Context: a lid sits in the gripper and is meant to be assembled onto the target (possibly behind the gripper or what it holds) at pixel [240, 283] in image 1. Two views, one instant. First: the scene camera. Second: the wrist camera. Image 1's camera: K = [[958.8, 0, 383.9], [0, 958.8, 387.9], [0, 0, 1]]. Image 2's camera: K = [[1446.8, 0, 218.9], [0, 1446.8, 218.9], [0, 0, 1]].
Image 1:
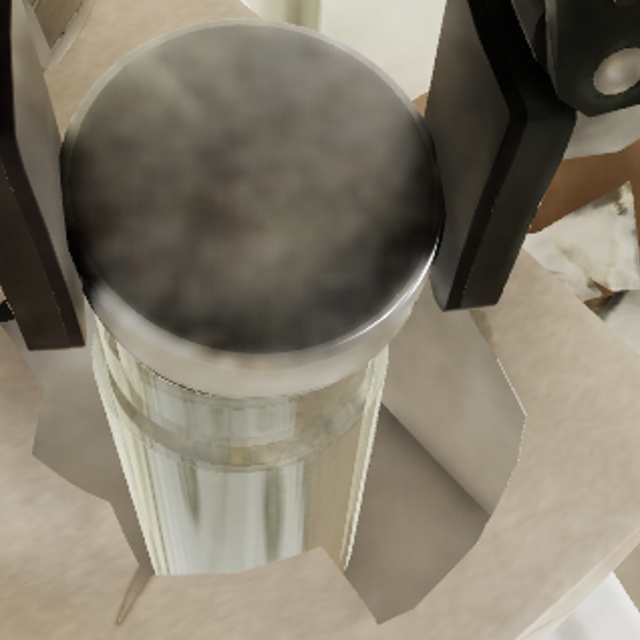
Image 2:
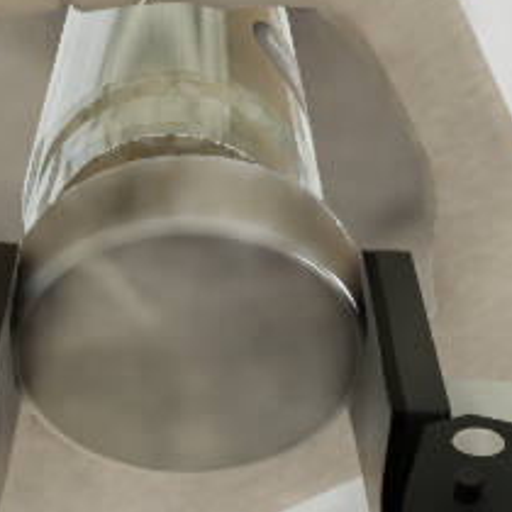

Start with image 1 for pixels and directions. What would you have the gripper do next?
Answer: Swing the lid's rear end 15 deg further from the camera, pivoting on its leading end. Shift the lid 0.002 m to the left and 0.001 m nearer to the camera. Then slide it straight on.
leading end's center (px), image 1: [254, 230]
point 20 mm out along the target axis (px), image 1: [235, 180]
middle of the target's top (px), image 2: [172, 256]
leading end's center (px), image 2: [188, 289]
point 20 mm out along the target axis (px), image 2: [170, 330]
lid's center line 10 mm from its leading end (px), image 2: [188, 345]
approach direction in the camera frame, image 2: [-0.02, -0.43, 0.90]
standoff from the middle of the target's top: 0.010 m
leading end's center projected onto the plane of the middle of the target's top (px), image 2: [188, 254]
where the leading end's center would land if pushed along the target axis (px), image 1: [256, 278]
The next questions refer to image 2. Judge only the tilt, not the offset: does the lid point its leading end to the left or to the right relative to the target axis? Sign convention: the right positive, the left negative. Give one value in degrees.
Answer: 0
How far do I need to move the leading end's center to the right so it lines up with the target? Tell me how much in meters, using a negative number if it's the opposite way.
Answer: -0.002
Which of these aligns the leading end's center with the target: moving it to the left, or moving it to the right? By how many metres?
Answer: left, 0.002 m
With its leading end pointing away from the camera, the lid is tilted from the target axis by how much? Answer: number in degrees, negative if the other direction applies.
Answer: -15
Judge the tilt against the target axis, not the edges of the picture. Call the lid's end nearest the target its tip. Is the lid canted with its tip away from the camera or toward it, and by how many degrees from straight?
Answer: Tip toward the camera, 15°
